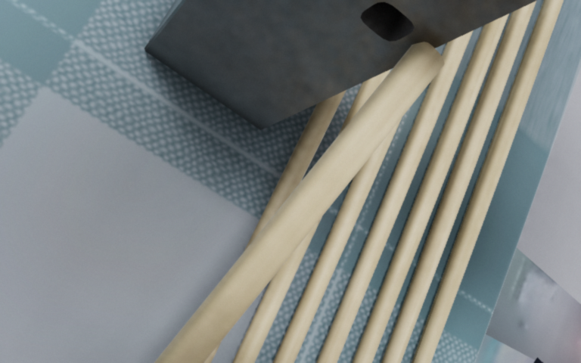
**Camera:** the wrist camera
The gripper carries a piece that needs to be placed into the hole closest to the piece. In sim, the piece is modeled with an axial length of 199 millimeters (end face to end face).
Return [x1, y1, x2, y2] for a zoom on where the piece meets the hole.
[330, 0, 570, 240]
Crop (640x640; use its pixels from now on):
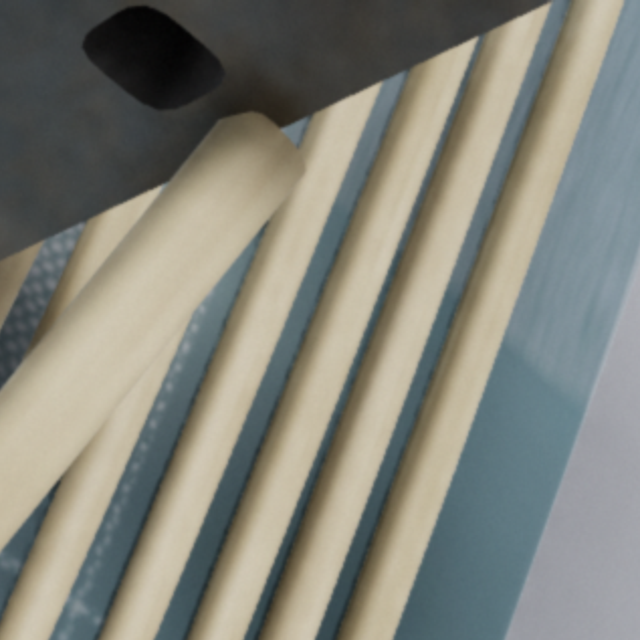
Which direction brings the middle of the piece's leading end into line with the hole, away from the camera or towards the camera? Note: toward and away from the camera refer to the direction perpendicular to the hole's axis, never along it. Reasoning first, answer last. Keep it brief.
Leading end at (266, 140), hole at (152, 59)
Gap along the axis ≈ 1.0 mm
Pushed straight in, it lands at (271, 128)
Its miss has a component of 17.5 px away from the camera
Scale that way ≈ 10.04 px/mm
Offset = 17.5 / 10.04 = 1.7 mm
Answer: Towards
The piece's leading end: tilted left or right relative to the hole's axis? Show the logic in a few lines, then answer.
Leading end at (266, 140)
20 mm back along its center line: (70, 383)
If it were straight, that would be at (153, 405)
The difference has a component of 83.4 px left
At about 16.79 px/mm, that's 83.4 / 16.79 = 5.0 mm
Its back end leans asin(5.0 / 20) = 14° that way, so its leading end points right
Answer: Right
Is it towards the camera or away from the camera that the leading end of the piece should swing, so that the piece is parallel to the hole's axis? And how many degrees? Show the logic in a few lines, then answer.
If it were straight, the piece would be seen about 54° from end-on
It's seen about 65° from end-on
Its back end leans 65 - 54 = 11° away from the camera, so its leading end points towards the camera
Answer: Away, 11 degrees
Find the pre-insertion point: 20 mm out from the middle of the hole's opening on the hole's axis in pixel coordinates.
(30, 319)
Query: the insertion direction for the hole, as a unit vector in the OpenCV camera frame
[0.41, -0.85, 0.34]
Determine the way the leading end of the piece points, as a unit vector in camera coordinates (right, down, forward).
[0.63, -0.77, 0.12]
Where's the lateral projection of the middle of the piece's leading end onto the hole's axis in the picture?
(146, 71)
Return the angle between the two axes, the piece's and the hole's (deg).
18 degrees
